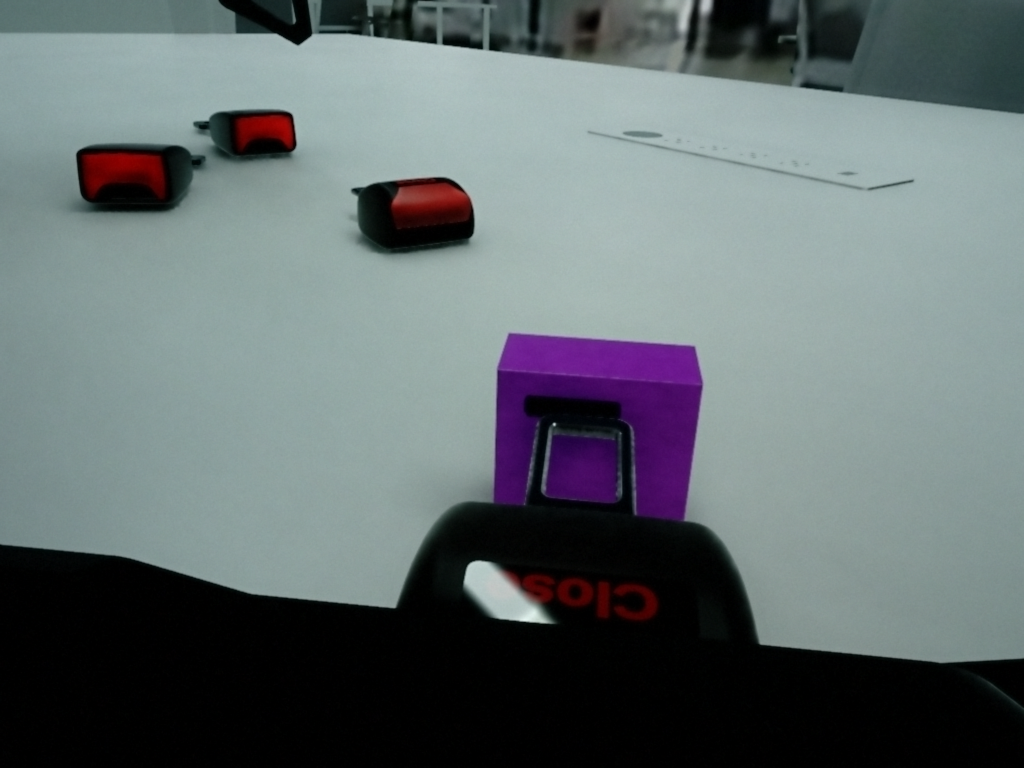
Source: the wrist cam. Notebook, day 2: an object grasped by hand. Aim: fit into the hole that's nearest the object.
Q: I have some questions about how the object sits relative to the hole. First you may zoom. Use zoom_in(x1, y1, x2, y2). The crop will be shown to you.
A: zoom_in(370, 270, 810, 710)
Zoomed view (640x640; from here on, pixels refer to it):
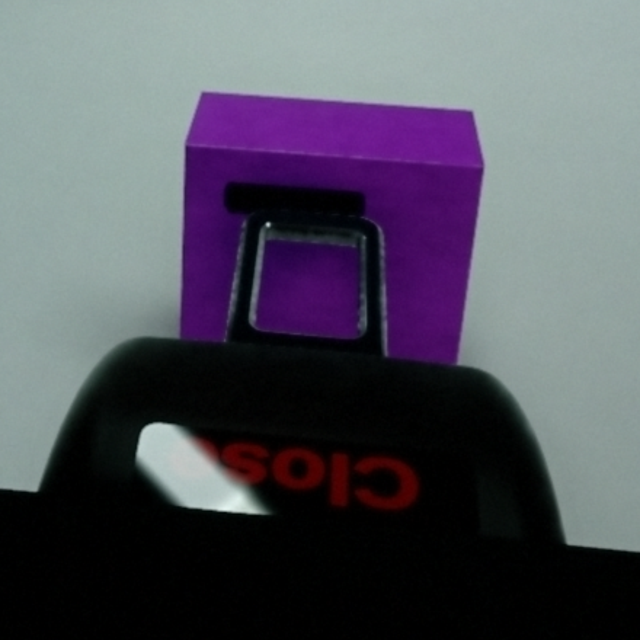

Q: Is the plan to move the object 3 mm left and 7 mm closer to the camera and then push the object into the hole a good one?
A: Not yet. That move goes the wrong way. Swing the object's rear end 6 degrees closer to the camera, pivoting on its leading end. Move the object 3 mm left and 7 mm farther from the camera. Then push it straight in.

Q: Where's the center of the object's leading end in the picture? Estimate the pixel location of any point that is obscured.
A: [313, 218]

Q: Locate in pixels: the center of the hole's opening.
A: [294, 202]

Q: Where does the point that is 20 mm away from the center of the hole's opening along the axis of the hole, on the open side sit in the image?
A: [287, 263]

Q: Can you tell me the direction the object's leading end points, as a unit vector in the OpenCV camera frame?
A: [0.11, -0.51, 0.85]

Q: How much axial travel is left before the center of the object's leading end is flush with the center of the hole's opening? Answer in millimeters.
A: 18 mm

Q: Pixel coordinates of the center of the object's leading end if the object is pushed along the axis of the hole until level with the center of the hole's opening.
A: [317, 165]

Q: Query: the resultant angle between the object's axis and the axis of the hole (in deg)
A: 6 degrees
